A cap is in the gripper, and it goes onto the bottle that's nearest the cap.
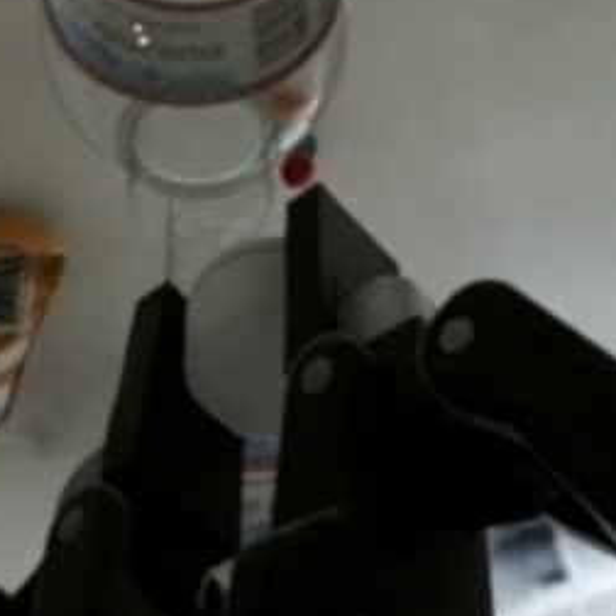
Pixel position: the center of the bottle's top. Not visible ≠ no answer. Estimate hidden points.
x=198, y=143

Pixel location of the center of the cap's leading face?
x=273, y=306

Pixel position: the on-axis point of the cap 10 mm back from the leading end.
x=274, y=353

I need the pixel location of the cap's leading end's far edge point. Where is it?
x=275, y=372

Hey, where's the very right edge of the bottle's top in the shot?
x=282, y=138

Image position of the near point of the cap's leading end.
x=271, y=236

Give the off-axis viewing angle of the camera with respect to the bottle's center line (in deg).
45

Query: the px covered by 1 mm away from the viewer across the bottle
4.1

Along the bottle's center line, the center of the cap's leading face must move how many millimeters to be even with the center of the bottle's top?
25.6 mm

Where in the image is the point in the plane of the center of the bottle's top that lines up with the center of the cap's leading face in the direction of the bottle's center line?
x=262, y=188

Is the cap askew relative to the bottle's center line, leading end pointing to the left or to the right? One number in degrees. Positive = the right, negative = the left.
3

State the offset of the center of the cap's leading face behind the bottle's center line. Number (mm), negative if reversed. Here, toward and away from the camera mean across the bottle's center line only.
12.4

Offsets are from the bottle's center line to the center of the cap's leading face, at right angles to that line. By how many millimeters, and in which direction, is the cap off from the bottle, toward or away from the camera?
12.4 mm away from the camera

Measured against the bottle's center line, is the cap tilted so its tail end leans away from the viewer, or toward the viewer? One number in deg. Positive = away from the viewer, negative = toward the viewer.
-11
